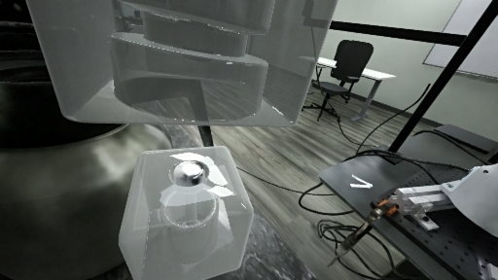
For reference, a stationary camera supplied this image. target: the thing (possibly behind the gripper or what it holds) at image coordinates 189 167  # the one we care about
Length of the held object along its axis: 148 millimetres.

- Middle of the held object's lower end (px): [195, 93]
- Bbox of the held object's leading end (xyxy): [54, 68, 300, 129]
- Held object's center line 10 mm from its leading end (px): [197, 58]
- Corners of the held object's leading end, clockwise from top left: [54, 124], [122, 68], [244, 82], [300, 129]
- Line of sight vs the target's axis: 49°

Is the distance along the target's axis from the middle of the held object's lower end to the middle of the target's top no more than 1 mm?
No
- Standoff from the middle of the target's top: 33.9 mm
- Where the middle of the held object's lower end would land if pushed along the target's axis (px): [196, 174]

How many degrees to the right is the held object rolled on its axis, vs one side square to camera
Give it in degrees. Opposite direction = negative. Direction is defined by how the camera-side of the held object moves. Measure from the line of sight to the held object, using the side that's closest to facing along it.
6

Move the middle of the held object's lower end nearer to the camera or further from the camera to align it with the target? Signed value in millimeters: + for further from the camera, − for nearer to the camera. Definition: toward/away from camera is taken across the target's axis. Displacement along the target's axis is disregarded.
4.8

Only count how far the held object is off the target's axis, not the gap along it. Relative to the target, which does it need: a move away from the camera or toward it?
away

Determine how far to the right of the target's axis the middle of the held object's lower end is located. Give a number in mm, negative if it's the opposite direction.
2.7

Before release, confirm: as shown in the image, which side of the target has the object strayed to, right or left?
Right

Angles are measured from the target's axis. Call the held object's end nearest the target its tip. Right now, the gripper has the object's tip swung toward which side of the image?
Left

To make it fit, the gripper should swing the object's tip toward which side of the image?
Right

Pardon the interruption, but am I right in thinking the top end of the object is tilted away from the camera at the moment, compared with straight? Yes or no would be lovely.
Yes

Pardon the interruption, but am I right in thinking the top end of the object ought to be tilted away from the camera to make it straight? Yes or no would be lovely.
No
